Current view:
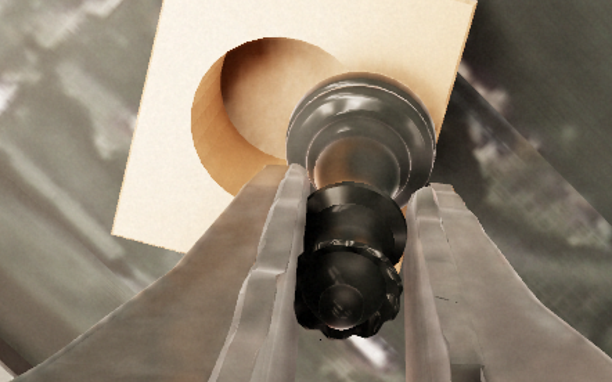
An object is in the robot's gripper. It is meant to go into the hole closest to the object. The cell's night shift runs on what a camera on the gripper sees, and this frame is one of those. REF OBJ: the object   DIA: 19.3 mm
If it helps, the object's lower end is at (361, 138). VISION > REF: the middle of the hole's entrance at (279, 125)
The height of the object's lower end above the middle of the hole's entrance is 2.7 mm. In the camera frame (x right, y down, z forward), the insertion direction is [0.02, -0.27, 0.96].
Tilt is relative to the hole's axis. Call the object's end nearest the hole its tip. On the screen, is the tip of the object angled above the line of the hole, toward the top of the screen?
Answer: Yes
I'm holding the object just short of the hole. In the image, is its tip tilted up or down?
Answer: Up
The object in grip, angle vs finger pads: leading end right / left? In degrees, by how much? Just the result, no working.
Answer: 1.8° right
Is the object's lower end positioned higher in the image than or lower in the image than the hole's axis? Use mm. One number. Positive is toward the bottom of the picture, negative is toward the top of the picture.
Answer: 1
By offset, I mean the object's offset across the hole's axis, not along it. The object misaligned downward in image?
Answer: Yes
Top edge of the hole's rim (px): (277, 36)
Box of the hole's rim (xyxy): [190, 36, 368, 210]
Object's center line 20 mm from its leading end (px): (352, 213)
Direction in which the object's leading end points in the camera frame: [0.03, -0.46, 0.89]
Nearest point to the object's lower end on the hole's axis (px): (276, 130)
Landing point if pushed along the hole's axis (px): (362, 132)
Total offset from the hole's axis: 11 mm
